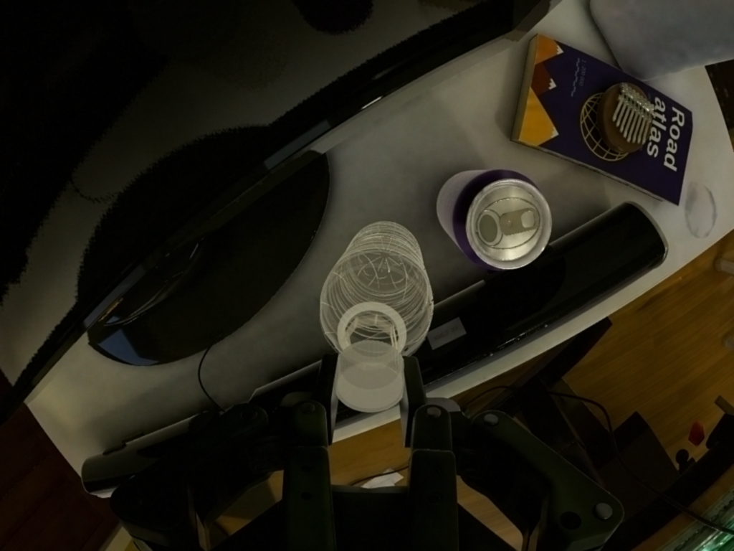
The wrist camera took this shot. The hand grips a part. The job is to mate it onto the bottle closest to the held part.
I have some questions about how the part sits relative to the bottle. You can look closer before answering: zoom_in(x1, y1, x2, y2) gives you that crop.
zoom_in(310, 300, 440, 430)
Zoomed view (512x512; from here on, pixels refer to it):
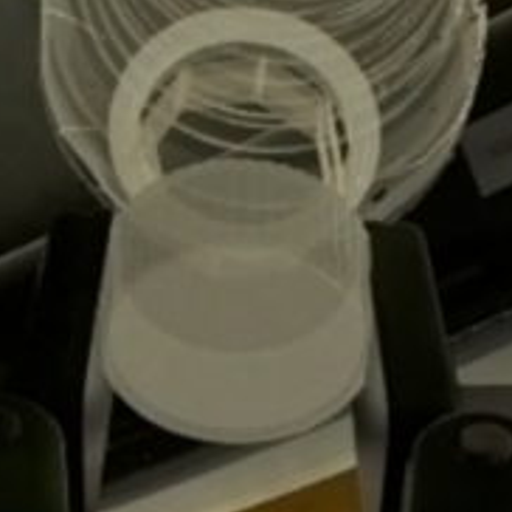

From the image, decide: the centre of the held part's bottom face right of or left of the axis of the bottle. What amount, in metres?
Right, 0.0018 m

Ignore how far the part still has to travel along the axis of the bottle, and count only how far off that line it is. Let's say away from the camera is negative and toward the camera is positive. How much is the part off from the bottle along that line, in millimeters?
-6.8 mm

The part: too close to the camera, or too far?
Too far

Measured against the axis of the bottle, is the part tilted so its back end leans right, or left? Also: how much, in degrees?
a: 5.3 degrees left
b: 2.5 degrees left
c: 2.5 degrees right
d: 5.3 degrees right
d

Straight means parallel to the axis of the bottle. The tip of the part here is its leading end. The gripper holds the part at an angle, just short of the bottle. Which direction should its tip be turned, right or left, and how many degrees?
Right, 5.3 degrees

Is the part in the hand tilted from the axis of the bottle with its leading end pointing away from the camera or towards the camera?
Towards

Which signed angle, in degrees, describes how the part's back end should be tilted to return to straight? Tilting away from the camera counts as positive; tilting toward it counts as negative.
-9.2°

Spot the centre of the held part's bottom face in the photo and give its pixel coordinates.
[237, 266]

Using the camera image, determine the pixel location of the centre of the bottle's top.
[234, 187]

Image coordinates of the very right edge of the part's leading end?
[371, 278]

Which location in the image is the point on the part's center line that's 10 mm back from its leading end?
[237, 328]

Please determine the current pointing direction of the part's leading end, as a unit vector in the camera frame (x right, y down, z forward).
[0.01, -0.43, 0.90]

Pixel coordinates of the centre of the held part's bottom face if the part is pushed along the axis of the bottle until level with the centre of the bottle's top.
[241, 244]
